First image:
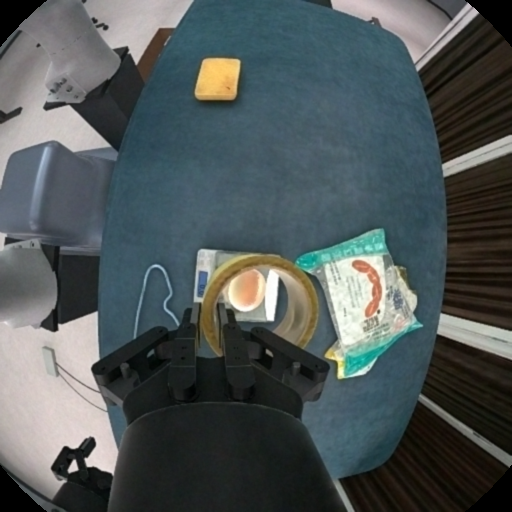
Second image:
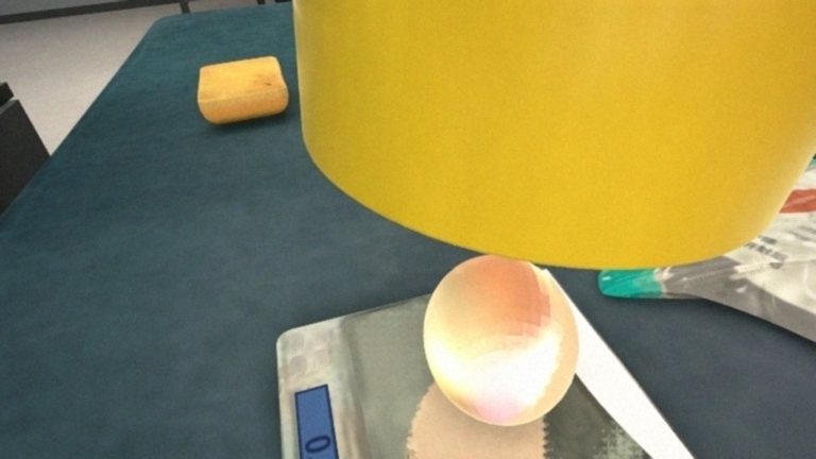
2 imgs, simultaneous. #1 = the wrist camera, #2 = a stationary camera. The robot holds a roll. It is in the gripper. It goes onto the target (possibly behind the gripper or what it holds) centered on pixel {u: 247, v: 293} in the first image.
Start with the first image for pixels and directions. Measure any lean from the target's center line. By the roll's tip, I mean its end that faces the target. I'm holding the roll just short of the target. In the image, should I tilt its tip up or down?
Down
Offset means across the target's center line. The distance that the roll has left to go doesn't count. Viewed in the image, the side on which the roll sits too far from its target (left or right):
Right
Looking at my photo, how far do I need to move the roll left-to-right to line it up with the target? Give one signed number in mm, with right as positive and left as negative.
-1.3 mm
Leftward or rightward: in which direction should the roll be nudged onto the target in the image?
Leftward
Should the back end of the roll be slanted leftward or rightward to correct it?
It should be slanted leftward.
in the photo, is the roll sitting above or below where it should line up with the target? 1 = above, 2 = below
2
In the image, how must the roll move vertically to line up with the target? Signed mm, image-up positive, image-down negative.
+3.3 mm
